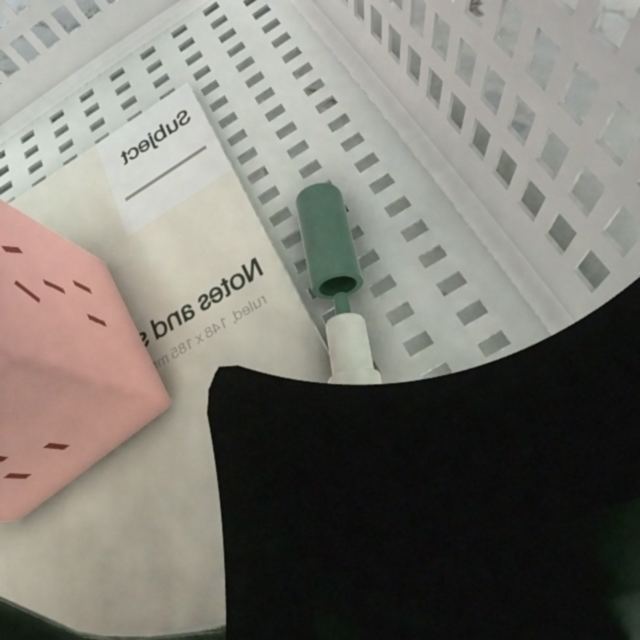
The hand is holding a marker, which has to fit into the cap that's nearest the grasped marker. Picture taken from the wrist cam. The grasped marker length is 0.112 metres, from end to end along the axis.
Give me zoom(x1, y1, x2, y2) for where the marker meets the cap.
zoom(270, 220, 430, 380)
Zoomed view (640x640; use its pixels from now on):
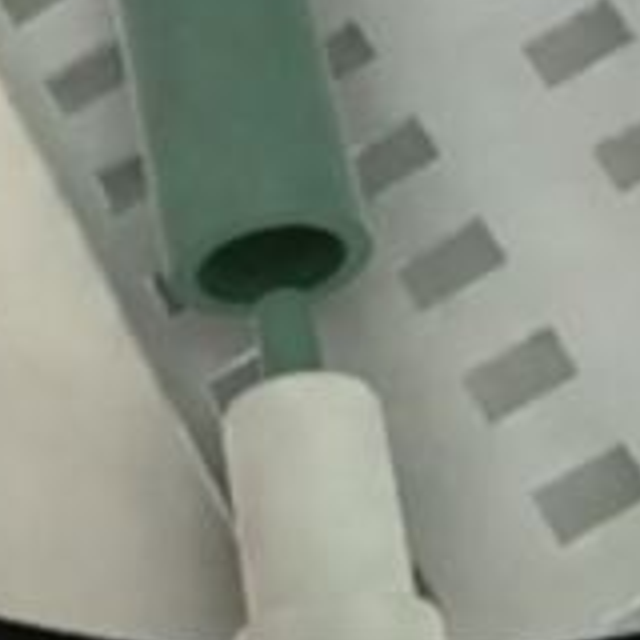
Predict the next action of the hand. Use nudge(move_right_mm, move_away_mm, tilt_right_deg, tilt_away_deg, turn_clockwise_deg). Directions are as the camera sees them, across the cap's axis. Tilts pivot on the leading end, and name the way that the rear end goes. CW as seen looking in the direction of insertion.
nudge(-0.2, 2.3, 3, 3, 0)
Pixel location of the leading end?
(281, 294)
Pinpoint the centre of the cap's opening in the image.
(271, 265)
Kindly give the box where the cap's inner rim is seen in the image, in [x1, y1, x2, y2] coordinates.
[195, 224, 347, 303]
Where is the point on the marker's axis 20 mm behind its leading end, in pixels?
(328, 582)
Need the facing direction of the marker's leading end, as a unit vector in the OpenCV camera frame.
[-0.12, -0.88, 0.46]
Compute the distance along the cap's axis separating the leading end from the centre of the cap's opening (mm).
3.4 mm
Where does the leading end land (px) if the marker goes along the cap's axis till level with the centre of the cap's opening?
(271, 248)
